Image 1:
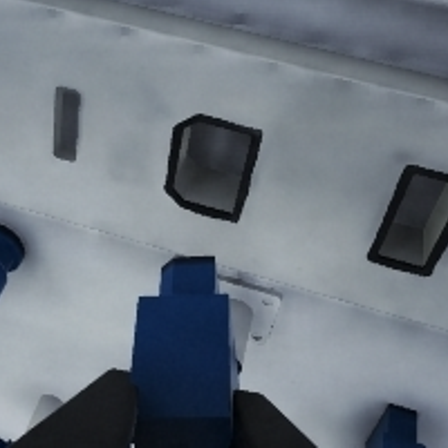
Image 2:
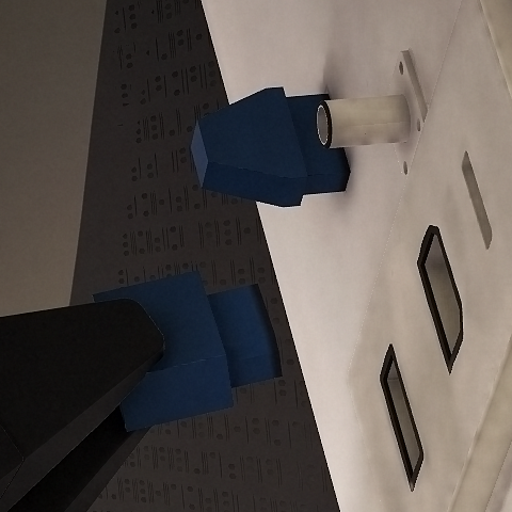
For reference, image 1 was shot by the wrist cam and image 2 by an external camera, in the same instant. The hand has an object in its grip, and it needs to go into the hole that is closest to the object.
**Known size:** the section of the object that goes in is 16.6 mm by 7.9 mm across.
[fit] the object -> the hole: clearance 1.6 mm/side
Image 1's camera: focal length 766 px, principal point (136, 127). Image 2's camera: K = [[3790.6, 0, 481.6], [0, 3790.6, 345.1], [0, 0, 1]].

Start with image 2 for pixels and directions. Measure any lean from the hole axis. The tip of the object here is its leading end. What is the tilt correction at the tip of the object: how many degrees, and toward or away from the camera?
9° away from the camera
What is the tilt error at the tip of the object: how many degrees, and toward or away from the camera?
9° toward the camera
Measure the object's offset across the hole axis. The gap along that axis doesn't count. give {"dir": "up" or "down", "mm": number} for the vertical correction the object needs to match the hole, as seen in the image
{"dir": "up", "mm": 2.5}
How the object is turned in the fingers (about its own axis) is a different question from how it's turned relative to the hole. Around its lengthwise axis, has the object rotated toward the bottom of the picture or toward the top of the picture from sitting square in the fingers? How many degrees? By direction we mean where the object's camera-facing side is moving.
15° up
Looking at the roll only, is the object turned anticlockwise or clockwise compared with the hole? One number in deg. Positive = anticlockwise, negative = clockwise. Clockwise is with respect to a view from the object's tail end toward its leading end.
15
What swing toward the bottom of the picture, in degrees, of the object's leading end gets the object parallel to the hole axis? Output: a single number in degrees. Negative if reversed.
7
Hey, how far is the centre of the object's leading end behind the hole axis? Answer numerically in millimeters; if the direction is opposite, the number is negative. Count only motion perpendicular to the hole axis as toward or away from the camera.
2.8
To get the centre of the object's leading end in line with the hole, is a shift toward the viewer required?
Yes
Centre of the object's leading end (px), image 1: (193, 295)
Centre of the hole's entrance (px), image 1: (209, 169)
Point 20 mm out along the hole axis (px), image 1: (183, 247)
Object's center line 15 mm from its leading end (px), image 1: (190, 382)
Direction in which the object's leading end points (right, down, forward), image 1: [0.08, -0.61, 0.79]
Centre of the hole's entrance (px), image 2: (441, 292)
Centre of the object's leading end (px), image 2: (268, 325)
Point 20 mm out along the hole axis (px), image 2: (325, 304)
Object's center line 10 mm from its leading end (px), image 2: (209, 339)
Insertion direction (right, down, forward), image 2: [0.95, -0.10, 0.30]
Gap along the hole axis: 29.1 mm
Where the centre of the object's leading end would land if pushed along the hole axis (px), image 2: (438, 308)
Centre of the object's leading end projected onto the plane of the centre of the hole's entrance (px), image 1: (230, 171)
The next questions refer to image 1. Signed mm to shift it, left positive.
3.7 mm
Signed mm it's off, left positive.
-3.7 mm
